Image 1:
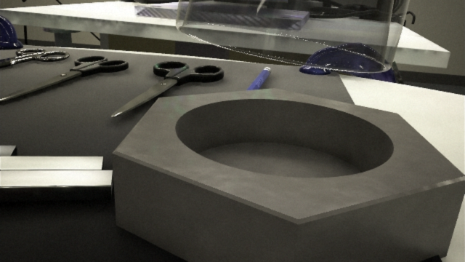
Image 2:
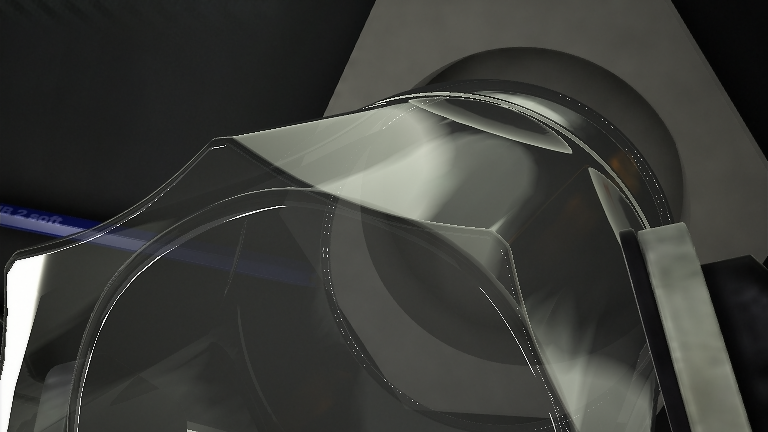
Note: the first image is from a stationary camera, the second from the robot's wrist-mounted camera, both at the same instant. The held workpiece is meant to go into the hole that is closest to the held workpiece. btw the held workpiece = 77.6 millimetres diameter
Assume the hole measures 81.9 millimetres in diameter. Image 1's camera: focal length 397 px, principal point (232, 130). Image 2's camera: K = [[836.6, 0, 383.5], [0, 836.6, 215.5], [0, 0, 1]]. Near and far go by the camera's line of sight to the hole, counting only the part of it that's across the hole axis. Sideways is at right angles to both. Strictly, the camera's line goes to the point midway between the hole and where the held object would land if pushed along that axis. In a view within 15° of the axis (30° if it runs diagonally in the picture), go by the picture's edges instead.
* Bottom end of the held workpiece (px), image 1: (281, 45)
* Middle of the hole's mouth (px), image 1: (281, 128)
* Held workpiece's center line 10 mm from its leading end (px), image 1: (287, 17)
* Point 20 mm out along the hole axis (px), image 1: (287, 78)
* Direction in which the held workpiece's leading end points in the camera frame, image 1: [-0.17, 0.93, 0.34]
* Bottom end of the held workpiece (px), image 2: (489, 261)
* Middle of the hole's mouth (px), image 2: (517, 213)
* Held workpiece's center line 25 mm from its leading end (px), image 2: (468, 283)
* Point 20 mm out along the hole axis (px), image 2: (507, 233)
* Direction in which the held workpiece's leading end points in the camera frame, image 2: [0.28, -0.12, 0.95]
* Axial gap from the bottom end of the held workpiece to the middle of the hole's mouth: 31 mm
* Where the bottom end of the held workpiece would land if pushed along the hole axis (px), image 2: (507, 225)
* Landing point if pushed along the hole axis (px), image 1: (273, 125)
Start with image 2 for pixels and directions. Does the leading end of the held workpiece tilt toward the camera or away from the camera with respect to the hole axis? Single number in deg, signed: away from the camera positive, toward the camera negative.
+5.8
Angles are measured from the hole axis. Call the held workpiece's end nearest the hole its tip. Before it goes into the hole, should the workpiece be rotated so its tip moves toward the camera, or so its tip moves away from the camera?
It should be rotated so its tip moves toward the camera.
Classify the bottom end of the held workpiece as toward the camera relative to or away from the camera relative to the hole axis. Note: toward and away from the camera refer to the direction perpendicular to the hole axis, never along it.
Away
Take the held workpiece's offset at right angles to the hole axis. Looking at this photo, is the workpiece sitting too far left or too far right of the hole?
It's sitting too far left.
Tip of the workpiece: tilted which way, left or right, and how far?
3.9° to the right
